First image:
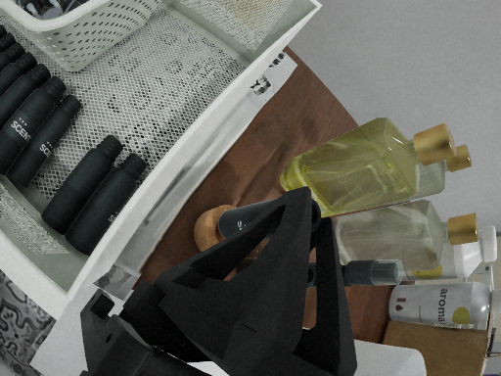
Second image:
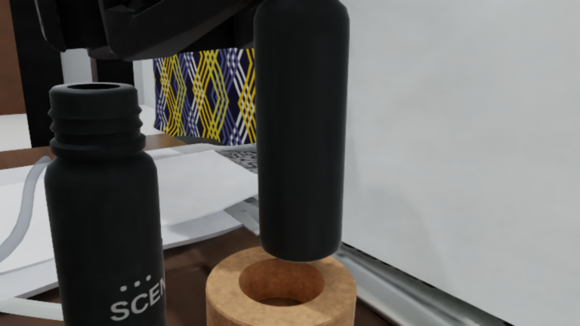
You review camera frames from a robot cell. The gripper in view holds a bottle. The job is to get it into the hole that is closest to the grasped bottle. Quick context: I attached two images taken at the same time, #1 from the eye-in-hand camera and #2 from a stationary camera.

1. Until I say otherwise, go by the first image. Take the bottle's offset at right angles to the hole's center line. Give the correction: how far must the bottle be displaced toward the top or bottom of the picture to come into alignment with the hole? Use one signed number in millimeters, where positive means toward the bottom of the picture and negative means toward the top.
+4.7 mm
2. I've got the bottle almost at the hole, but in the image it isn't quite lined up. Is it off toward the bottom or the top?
top
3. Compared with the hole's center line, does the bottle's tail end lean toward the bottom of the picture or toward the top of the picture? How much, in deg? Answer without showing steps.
Down, 2°
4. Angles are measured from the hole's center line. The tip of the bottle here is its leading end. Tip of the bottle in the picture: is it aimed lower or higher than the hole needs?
higher
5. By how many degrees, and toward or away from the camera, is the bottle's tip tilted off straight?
2 degrees, toward the camera.
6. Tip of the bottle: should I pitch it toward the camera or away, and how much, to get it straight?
Away, 2°
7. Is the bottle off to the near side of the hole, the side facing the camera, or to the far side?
near
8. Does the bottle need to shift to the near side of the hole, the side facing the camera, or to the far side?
far
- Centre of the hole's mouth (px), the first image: (229, 231)
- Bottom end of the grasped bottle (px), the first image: (231, 225)
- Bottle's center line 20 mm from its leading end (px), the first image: (245, 223)
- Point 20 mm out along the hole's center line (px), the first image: (241, 229)
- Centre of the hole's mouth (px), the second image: (281, 279)
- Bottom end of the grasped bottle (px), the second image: (300, 244)
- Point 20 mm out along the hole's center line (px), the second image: (283, 217)
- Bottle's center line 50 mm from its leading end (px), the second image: (301, 68)
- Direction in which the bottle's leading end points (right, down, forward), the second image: [0.00, 0.95, 0.31]
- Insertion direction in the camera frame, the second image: [-0.03, 0.96, 0.29]
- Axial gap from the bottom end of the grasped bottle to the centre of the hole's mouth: 10.5 mm
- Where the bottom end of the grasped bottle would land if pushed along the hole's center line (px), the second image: (299, 275)
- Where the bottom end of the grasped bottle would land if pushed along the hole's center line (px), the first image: (225, 226)
